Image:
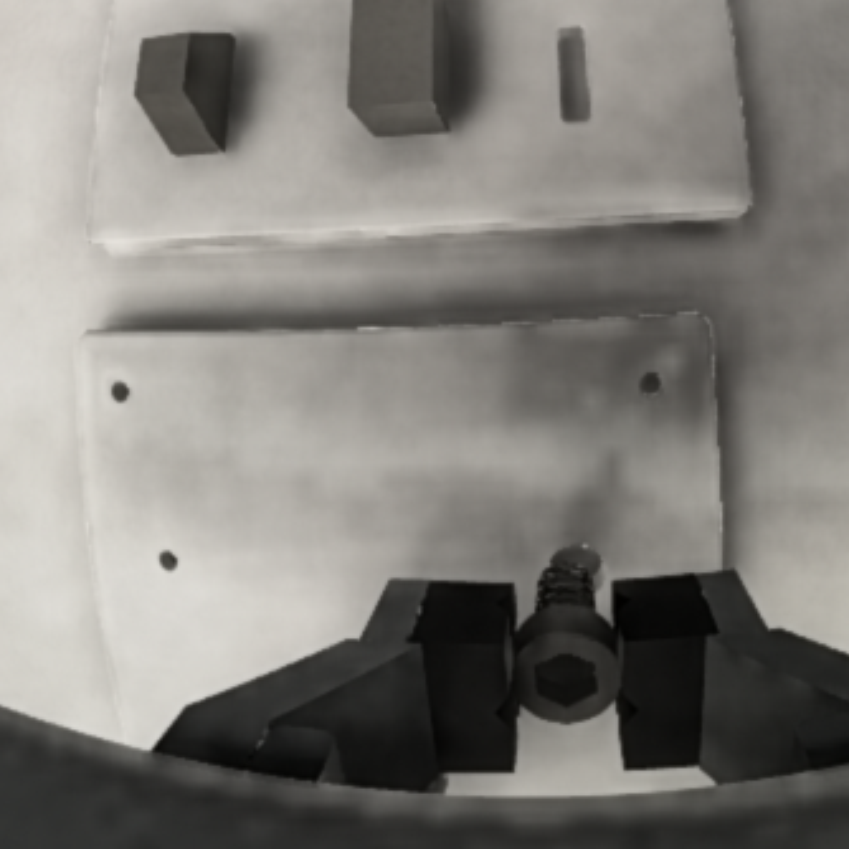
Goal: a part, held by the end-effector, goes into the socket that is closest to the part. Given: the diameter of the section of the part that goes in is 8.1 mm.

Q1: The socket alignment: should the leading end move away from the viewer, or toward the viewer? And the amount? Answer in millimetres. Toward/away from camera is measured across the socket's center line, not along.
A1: 0.1 mm away

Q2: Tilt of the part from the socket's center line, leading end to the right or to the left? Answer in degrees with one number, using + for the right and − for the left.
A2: 0

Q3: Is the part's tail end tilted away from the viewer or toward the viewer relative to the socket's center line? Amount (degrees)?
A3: 5° away

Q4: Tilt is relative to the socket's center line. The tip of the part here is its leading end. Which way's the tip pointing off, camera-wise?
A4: Toward the camera.
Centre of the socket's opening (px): [576, 572]
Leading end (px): [565, 584]
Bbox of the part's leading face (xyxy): [537, 559, 593, 609]
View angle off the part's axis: 23°
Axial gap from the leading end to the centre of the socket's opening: 6.4 mm
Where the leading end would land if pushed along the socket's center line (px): [565, 572]
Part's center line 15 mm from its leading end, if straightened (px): [564, 620]
